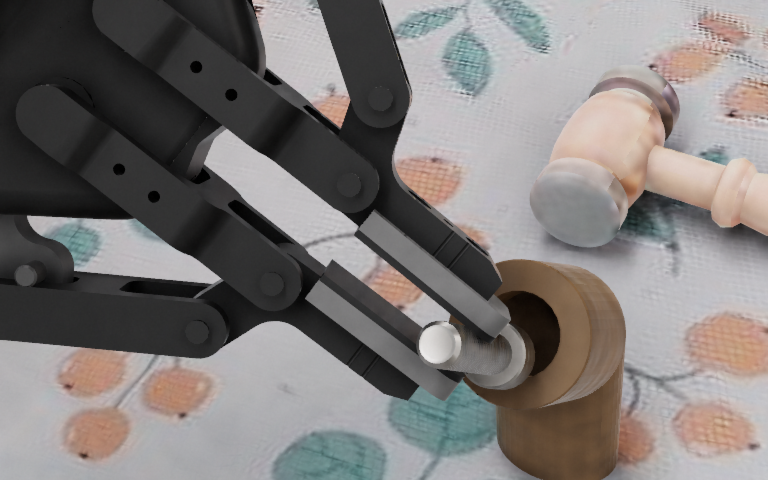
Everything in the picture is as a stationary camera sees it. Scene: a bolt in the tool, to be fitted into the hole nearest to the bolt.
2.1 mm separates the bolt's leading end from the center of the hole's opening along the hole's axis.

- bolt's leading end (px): (503, 355)
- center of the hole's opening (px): (517, 334)
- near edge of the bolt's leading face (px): (536, 353)
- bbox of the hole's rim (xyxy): [476, 290, 560, 378]
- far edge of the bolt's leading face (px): (470, 358)
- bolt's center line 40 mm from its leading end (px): (451, 346)
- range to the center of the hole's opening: 32.1 cm
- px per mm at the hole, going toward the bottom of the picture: 4.2
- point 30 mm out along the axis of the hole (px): (475, 336)
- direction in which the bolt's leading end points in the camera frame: [0.35, 0.13, 0.93]
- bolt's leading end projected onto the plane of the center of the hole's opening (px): (506, 355)
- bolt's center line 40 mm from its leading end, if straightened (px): (442, 362)
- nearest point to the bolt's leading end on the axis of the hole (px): (515, 334)
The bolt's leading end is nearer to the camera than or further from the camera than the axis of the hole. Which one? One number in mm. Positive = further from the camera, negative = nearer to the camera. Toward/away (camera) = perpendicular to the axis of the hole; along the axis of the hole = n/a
+3.3
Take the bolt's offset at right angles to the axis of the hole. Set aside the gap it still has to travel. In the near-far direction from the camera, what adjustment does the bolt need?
Move it nearer the camera.
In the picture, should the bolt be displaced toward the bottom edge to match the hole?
No
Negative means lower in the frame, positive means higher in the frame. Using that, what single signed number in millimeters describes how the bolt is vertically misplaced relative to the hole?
-4.8 mm
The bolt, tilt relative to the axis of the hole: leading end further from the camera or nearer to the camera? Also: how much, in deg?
further, 3°
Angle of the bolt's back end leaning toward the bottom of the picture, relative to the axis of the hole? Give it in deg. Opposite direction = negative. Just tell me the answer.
-4
